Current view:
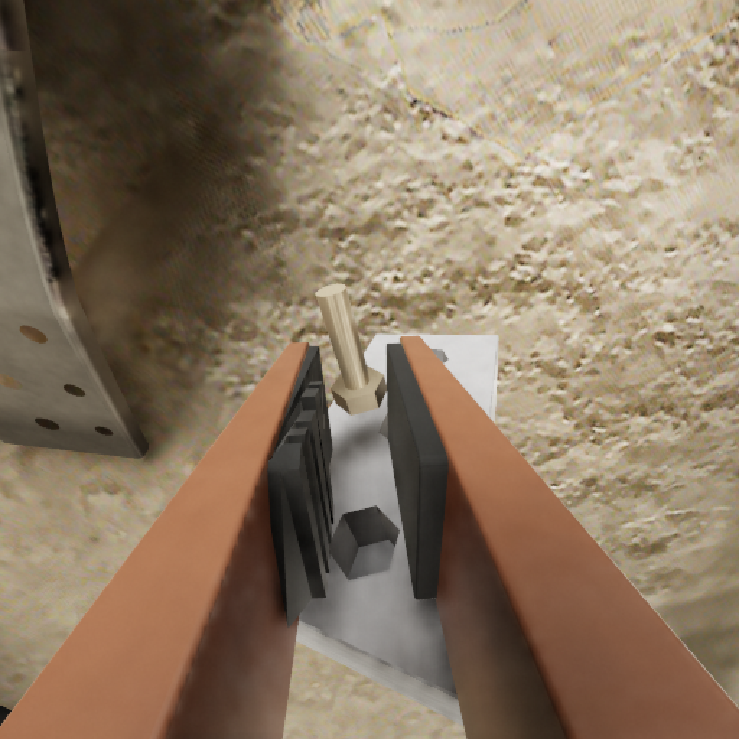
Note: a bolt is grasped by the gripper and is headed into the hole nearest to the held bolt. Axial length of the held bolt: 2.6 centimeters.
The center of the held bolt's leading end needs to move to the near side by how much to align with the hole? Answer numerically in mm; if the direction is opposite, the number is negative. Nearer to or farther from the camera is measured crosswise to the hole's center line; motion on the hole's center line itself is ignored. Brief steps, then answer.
Leading end at (361, 396), hole at (405, 425)
Gap along the axis ≈ 15.9 mm
Pushed straight in, it lands at (375, 441)
Its miss has a component of 8.8 px to the near side
Scale that way ≈ 2.85 px/mm
Offset = 8.8 / 2.85 = 3.1 mm
Final answer: -3.1
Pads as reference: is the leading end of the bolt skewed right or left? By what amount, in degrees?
Right, 10°
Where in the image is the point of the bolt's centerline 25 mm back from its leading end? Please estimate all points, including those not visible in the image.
(331, 295)
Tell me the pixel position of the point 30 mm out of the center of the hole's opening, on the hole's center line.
(385, 328)
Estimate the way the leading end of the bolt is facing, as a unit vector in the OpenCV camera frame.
[0.21, 0.80, 0.56]
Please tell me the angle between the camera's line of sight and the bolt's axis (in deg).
51°
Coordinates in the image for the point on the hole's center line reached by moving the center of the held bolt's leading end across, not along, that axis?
(395, 379)
